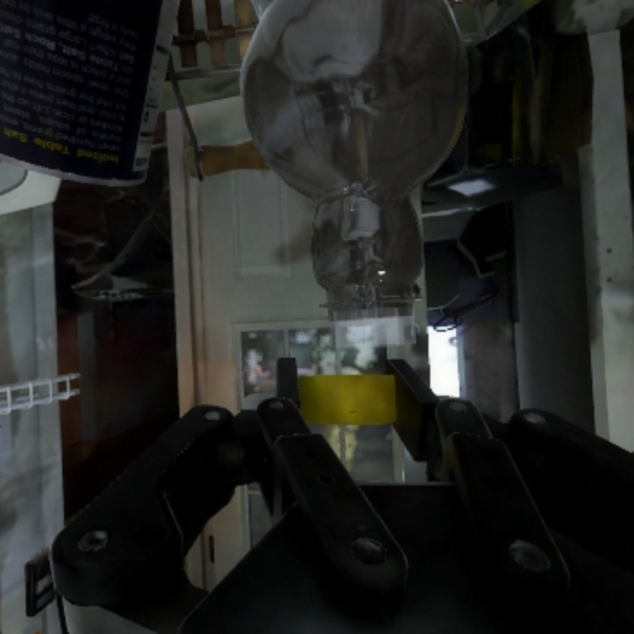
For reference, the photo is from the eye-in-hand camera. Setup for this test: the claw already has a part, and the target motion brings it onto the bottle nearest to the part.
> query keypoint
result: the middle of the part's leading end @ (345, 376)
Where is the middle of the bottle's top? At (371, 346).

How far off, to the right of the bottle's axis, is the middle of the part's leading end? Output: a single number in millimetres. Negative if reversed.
-9.9
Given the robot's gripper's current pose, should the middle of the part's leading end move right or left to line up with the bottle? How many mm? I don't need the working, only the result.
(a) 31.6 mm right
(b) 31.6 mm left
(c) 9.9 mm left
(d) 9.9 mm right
d
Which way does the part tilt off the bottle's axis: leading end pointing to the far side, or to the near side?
Far side
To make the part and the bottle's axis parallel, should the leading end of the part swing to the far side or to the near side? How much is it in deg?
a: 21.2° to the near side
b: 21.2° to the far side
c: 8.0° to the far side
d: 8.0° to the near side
d
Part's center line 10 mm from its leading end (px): (346, 404)
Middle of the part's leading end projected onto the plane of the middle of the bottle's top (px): (343, 347)
